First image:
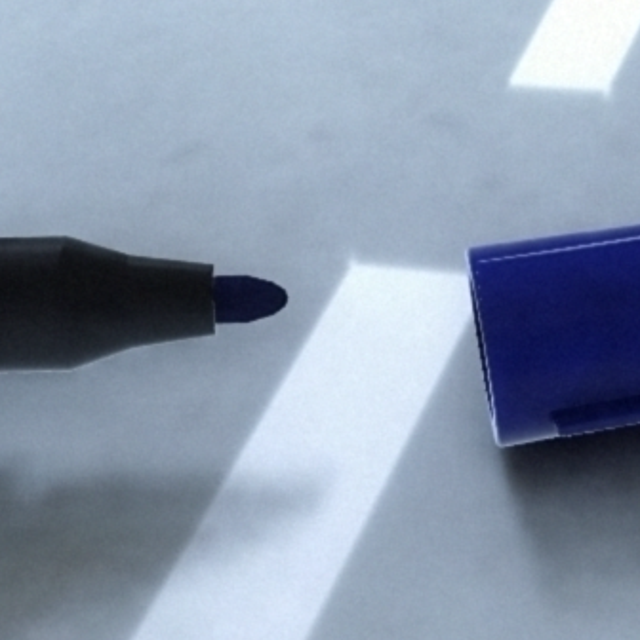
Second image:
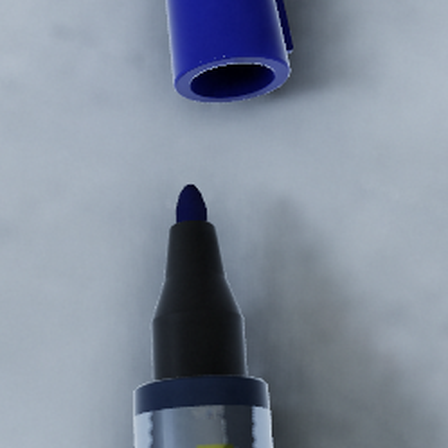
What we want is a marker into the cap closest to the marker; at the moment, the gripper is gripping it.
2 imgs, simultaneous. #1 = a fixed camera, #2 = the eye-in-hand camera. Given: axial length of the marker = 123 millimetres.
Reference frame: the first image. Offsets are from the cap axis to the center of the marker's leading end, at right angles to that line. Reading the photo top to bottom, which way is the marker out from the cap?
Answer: Toward the top

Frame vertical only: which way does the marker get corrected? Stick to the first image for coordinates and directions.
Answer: Toward the bottom

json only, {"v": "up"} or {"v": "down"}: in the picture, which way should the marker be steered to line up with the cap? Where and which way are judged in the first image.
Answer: {"v": "down"}

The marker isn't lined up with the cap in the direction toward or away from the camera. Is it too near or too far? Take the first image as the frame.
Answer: Too far

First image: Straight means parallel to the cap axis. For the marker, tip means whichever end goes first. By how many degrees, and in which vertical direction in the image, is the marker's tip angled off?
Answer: 8° down
